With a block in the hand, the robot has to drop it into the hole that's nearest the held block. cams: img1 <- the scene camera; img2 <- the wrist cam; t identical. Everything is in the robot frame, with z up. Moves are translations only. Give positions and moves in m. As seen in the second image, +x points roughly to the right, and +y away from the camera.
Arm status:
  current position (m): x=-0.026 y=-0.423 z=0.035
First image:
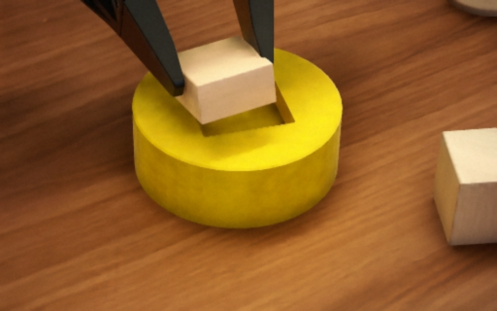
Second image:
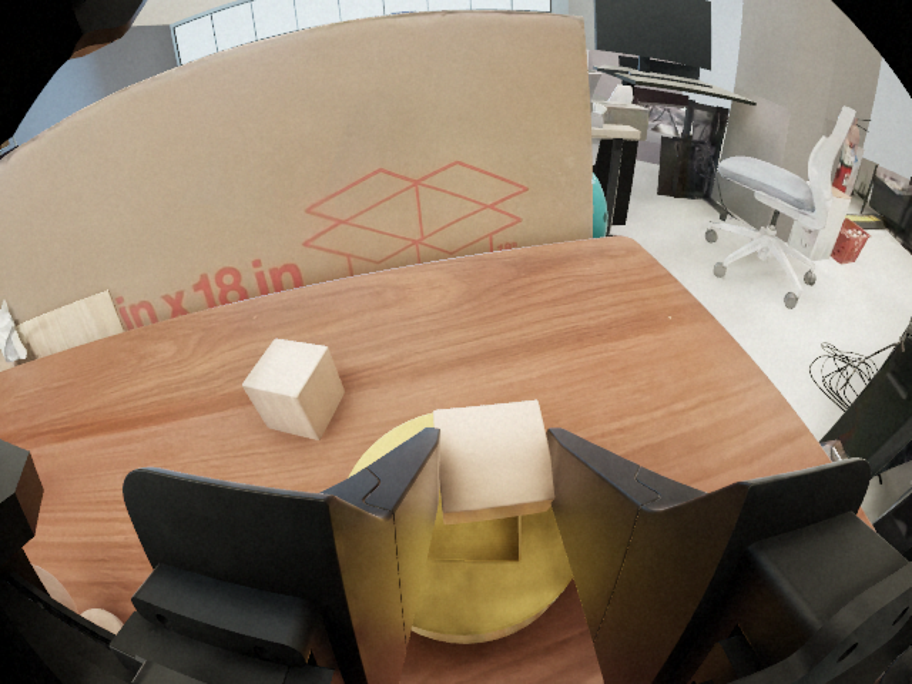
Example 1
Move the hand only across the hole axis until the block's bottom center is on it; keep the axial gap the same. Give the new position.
x=-0.034 y=-0.430 z=0.035
